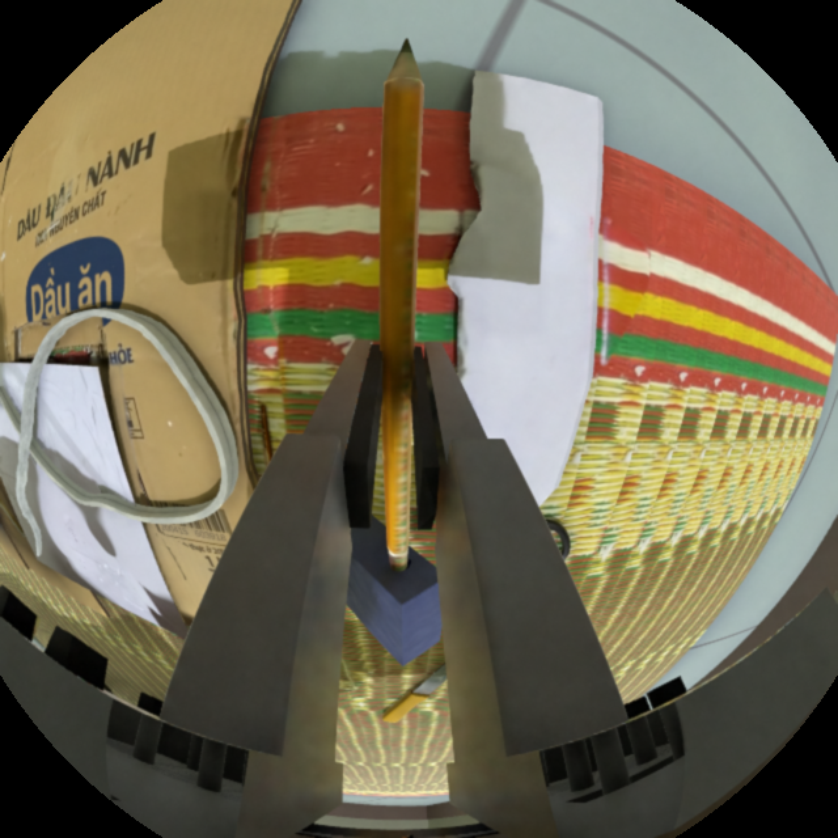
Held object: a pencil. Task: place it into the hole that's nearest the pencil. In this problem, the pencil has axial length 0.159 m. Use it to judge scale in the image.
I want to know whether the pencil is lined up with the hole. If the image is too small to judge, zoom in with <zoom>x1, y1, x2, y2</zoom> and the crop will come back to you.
<zoom>330, 450, 470, 590</zoom>
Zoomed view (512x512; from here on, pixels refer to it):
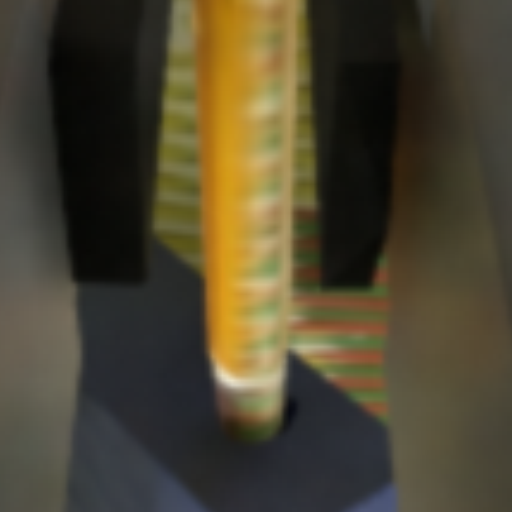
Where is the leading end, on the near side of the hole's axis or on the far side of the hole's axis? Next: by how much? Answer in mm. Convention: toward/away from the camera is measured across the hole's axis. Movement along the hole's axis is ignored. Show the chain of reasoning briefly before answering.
Leading end at [250, 421], hole at [257, 410]
Gap along the axis ≈ 0.6 mm
Pushed straight in, it lands at [250, 424]
Its miss has a component of 13.6 px to the near side
Scale that way ≈ 6.45 px/mm
Offset = 13.6 / 6.45 = 2.1 mm
Answer: near side, 2.1 mm
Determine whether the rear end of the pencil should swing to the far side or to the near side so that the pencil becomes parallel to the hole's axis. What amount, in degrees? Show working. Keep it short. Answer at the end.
If it were straight, the pencil would be seen about 44° from end-on
It's seen about 32° from end-on
Its rear end leans 44 - 32 = 12° to the near side, so its leading end points to the far side
Answer: far side, 12°
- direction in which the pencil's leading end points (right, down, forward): [-0.04, 0.83, 0.55]
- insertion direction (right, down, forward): [-0.03, 0.93, 0.36]
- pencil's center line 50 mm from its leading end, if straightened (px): [247, 9]
